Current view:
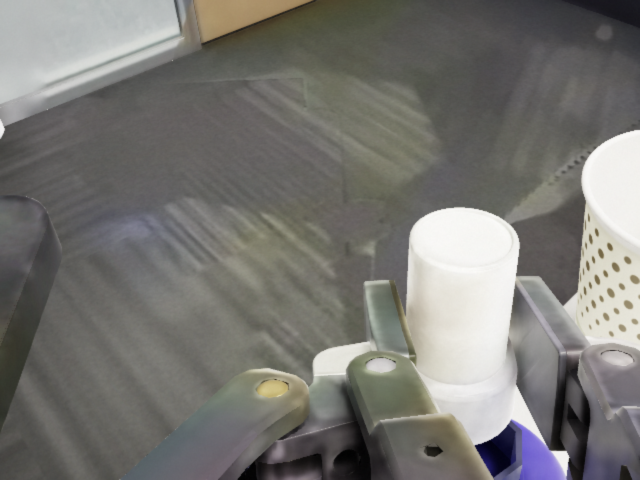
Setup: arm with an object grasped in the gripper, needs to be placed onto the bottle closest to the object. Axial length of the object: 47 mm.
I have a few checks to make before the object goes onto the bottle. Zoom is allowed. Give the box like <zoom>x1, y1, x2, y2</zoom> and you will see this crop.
<zoom>260, 130, 610, 480</zoom>
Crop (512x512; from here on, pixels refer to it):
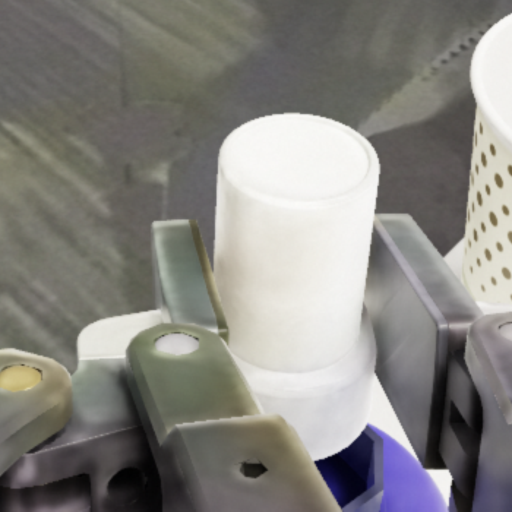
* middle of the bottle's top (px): [311, 455]
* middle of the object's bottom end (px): [278, 392]
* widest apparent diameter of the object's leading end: 184 px
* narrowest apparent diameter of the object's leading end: 135 px
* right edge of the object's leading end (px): [371, 405]
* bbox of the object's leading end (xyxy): [187, 328, 371, 465]
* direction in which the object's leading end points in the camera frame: [0.04, 0.80, 0.59]
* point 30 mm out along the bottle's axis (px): [326, 331]
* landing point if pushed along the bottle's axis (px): [277, 408]
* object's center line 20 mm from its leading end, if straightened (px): [284, 309]
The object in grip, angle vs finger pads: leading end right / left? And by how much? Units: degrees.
1° right
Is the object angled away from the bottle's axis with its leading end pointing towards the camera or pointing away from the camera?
towards
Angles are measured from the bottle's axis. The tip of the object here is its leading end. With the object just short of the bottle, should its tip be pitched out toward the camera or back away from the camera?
Back away from the camera
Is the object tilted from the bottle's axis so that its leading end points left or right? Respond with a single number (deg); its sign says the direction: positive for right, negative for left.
0
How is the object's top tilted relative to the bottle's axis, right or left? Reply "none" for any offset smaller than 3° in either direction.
none
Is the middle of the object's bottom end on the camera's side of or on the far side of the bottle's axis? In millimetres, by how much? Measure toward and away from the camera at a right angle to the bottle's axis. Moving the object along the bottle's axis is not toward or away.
7.9 mm to the far side
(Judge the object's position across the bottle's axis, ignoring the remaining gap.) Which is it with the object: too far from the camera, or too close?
Too far from the camera, 7.9 mm.
